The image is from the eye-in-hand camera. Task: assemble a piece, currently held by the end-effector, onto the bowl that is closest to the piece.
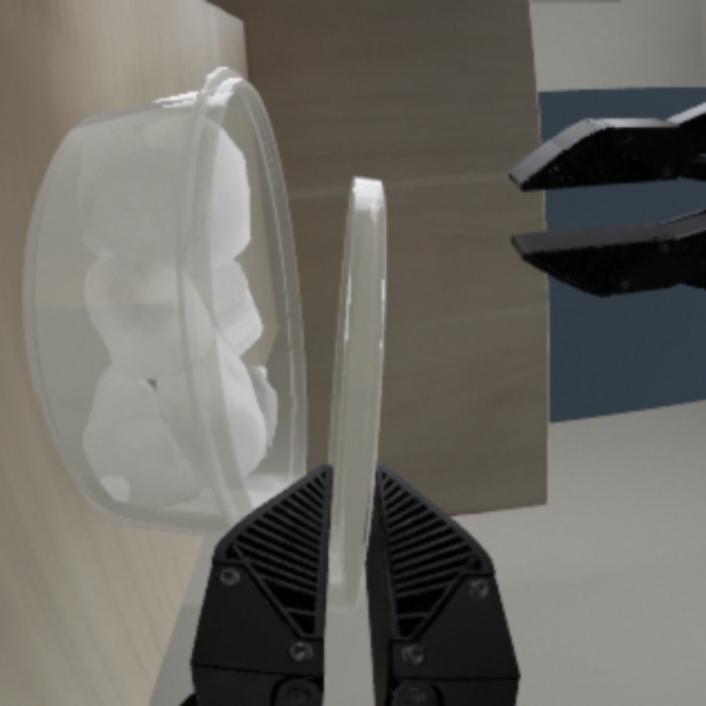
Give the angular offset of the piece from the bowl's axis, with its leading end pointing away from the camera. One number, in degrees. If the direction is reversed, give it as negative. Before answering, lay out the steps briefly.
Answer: If it were straight, the piece would be seen about 85° from end-on
It's seen about 91° from end-on
Its rear end leans 91 - 85 = 6° away from the camera, so its leading end points towards the camera
Answer: -6
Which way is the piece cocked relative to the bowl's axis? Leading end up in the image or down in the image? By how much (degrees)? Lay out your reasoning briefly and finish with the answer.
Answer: Leading end at (335, 394)
10 mm back along its center line: (363, 396)
If it were straight, that would be at (363, 392)
The difference has a component of 4.3 px down in the image
At about 2.76 px/mm, that's 4.3 / 2.76 = 1.6 mm
Its rear end leans asin(1.6 / 10) = 9° that way, so its leading end points up in the image
Answer: Up, 9°
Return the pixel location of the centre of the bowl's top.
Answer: (271, 313)
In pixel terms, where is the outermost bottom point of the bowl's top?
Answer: (293, 543)
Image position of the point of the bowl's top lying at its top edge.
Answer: (259, 91)
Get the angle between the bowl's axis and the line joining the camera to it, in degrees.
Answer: 80°
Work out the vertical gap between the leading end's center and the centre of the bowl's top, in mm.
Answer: 15.2 mm
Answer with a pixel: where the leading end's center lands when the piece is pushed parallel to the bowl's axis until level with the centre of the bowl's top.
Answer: (293, 397)
